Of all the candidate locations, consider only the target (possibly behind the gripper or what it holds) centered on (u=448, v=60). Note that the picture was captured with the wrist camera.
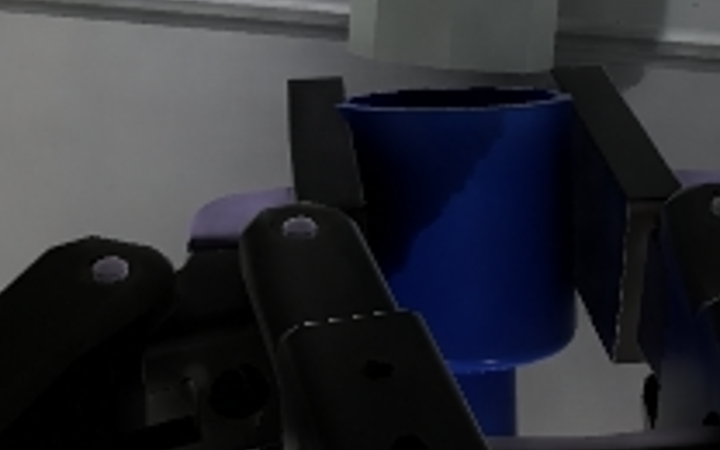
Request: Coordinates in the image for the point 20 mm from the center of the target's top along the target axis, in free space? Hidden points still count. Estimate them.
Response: (433, 220)
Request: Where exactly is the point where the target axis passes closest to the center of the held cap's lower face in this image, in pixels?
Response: (445, 98)
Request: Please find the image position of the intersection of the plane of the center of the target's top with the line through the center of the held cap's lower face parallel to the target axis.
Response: (455, 59)
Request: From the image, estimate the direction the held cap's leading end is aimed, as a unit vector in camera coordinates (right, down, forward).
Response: [-0.04, -1.00, -0.08]
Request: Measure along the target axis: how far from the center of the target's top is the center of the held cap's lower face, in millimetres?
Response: 4.7 mm
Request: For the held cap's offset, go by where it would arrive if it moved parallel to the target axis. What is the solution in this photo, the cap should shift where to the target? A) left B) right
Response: A
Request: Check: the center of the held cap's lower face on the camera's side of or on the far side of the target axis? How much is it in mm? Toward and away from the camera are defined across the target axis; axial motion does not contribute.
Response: Can't tell exactly from this view: probably between 18.0 mm to the camera's side and 6.0 mm to the far side. A closer look or another angle would help.
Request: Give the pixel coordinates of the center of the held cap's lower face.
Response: (451, 97)
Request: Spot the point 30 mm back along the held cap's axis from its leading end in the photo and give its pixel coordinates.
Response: (459, 331)
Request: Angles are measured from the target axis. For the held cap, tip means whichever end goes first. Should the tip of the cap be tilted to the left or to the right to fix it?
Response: The tip should be tilted to the right.
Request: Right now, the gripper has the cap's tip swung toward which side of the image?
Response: Left
